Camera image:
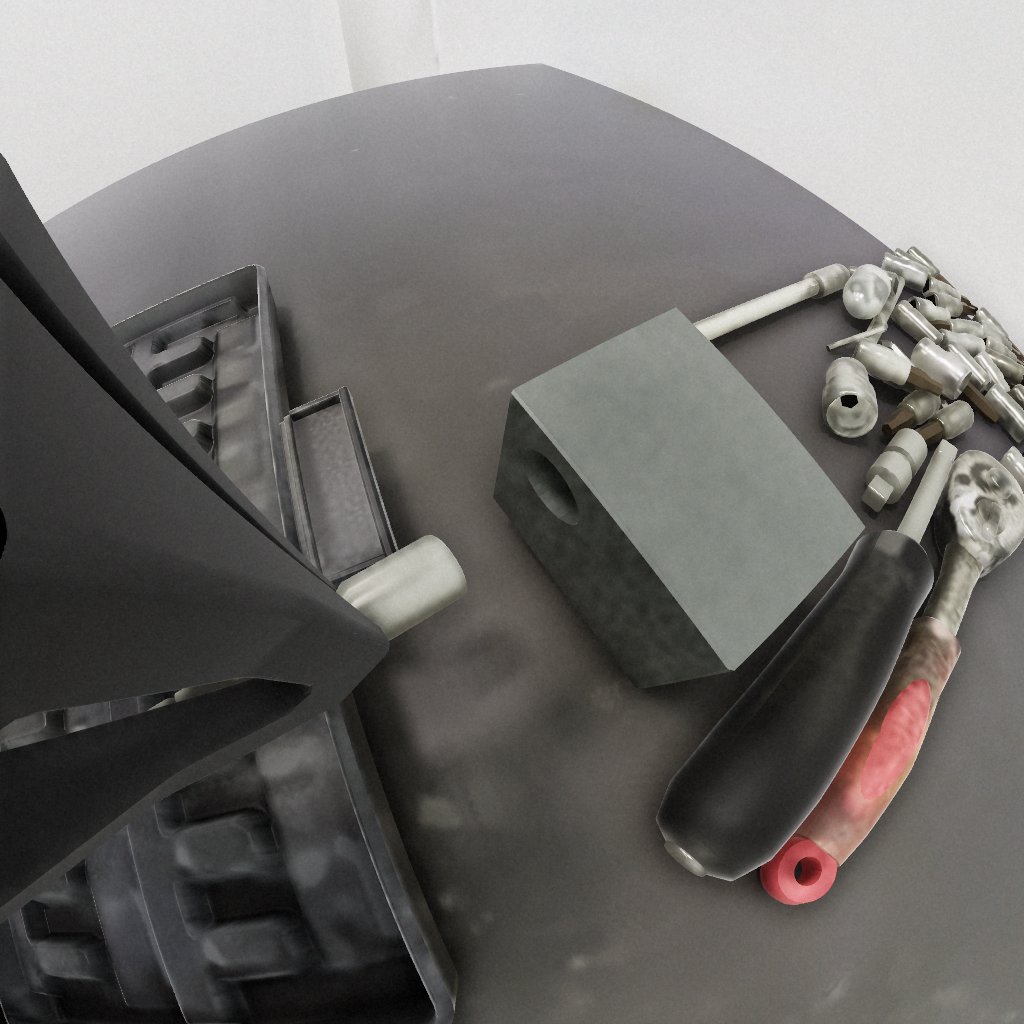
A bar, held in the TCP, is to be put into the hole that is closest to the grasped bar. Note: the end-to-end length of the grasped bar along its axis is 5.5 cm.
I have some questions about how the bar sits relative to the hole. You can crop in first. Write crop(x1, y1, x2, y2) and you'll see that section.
crop(340, 320, 730, 710)
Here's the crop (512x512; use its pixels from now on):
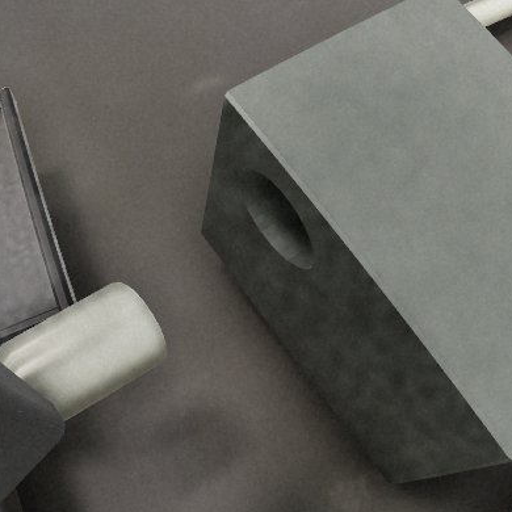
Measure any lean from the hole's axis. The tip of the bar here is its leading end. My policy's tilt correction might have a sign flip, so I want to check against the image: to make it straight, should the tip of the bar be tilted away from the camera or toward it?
The tip should be tilted toward the camera.
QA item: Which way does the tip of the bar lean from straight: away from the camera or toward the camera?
The tip leans 8° away from the camera.
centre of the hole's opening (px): [275, 218]
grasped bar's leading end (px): [144, 317]
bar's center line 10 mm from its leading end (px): [74, 360]
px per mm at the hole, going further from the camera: 2.9
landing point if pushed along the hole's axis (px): [282, 229]
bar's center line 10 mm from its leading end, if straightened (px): [74, 362]
